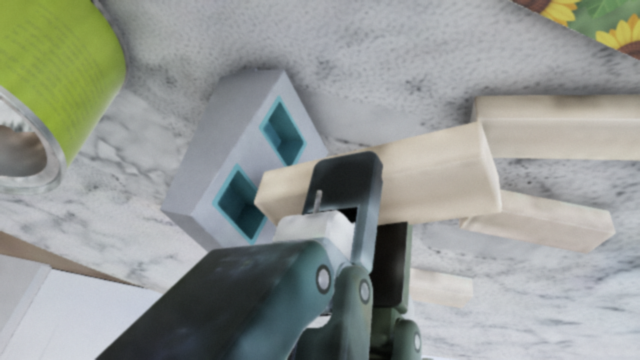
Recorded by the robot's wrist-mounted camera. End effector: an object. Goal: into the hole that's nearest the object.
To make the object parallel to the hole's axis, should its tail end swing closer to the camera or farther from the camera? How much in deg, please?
0°

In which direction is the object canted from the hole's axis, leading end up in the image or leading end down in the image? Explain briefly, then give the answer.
Leading end at (276, 207)
50 mm back along its center line: (406, 183)
If it were straight, that would be at (405, 228)
The difference has a component of 44.9 px up in the image
At about 3.2 px/mm, that's 44.9 / 3.2 = 14.0 mm
Its tail end leans asin(14.0 / 50) = 16° that way, so its leading end points down in the image
Answer: Down

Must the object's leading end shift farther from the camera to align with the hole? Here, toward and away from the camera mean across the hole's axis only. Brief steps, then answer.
Leading end at (276, 207), hole at (244, 206)
Gap along the axis ≈ 18.4 mm
Pushed straight in, it lands at (239, 201)
Its miss has a component of 6.3 px closer to the camera
Scale that way ≈ 1.68 px/mm
Offset = 6.3 / 1.68 = 3.8 mm
Answer: Yes

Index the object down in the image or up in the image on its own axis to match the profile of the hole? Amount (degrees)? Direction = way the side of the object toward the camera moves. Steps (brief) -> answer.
Across its leading end, its midline runs from (271, 223) to (281, 191)
Matched to the hole, that would run from (272, 224) to (281, 191)
So it's rolled about 2° up in the image
Answer: 2° down
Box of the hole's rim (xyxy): [216, 169, 269, 240]
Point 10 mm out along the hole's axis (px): (264, 209)
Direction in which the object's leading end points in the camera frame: [-0.87, 0.18, 0.47]
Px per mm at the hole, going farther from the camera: 1.7
